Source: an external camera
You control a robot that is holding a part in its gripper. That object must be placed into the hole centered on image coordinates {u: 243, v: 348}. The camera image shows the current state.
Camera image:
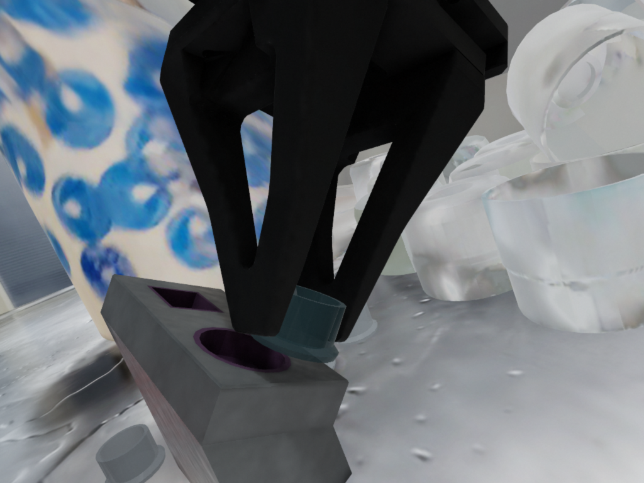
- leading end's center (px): [292, 344]
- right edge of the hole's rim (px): [285, 362]
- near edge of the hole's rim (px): [235, 363]
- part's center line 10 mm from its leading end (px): [305, 305]
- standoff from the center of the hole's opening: 8.7 mm
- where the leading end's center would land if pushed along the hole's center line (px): [281, 376]

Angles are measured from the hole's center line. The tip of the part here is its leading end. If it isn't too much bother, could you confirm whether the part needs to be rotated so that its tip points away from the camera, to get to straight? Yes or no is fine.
Yes

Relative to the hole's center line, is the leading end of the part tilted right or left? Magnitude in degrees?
1° right

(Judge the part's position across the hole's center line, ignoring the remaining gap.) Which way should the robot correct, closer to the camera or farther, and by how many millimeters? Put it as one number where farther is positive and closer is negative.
+10.6 mm

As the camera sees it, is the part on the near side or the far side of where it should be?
the near side
